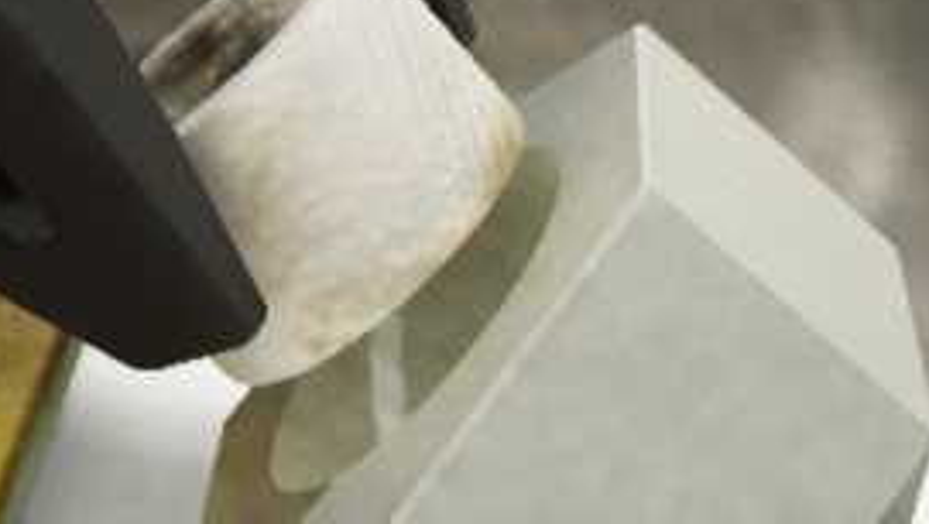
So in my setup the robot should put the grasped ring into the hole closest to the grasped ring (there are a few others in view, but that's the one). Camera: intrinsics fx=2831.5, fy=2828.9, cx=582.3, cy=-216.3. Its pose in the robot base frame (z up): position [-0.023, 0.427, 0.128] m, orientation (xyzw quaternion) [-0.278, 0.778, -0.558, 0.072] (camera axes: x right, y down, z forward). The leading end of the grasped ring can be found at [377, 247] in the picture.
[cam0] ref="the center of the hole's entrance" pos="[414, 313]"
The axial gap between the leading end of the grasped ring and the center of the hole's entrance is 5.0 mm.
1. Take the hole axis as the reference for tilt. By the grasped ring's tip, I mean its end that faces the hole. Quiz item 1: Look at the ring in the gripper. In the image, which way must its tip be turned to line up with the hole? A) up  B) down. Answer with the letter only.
A

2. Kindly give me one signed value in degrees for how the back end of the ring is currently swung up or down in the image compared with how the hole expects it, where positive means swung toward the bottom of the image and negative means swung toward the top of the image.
-7.6°

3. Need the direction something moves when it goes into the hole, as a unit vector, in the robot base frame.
[-0.75, -0.40, -0.53]

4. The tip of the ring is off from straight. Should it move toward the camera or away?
toward

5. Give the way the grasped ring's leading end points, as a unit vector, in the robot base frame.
[-0.69, -0.33, -0.64]

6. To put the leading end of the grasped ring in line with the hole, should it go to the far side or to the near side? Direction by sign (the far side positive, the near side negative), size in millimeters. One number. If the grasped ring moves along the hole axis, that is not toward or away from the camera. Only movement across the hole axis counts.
-1.8

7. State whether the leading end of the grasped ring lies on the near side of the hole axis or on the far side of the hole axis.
Far side
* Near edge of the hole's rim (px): [464, 357]
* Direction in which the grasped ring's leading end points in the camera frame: [0.62, 0.75, 0.22]
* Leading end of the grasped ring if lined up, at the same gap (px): [365, 272]
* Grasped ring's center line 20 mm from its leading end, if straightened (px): [179, 80]
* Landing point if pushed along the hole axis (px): [426, 288]
